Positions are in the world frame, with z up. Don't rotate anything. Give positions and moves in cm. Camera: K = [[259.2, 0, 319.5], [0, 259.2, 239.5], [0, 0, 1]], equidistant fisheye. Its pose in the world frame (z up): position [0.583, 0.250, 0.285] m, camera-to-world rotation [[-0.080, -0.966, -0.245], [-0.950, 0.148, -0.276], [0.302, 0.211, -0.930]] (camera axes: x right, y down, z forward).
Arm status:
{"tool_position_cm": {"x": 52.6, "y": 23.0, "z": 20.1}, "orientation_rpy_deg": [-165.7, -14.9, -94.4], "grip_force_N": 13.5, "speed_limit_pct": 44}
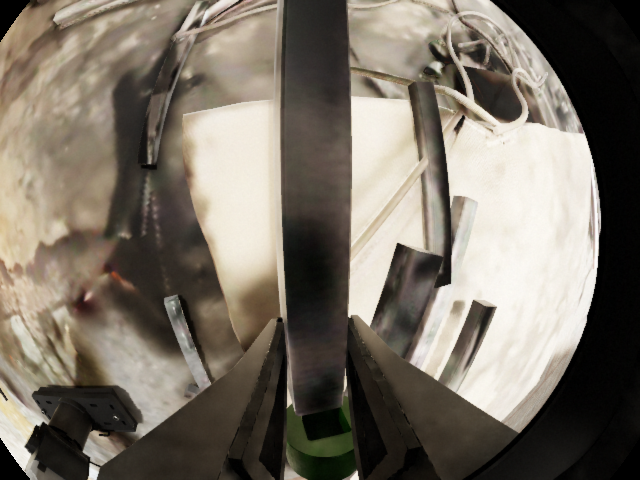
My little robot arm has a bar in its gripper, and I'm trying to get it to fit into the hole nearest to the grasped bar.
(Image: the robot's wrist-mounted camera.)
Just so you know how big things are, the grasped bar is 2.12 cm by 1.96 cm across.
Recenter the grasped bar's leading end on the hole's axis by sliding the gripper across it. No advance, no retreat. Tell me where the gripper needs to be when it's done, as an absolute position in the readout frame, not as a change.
{"x": 52.6, "y": 22.5, "z": 20.2}
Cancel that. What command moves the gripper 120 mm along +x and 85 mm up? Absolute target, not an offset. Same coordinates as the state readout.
{"x": 64.6, "y": 23.0, "z": 28.6}
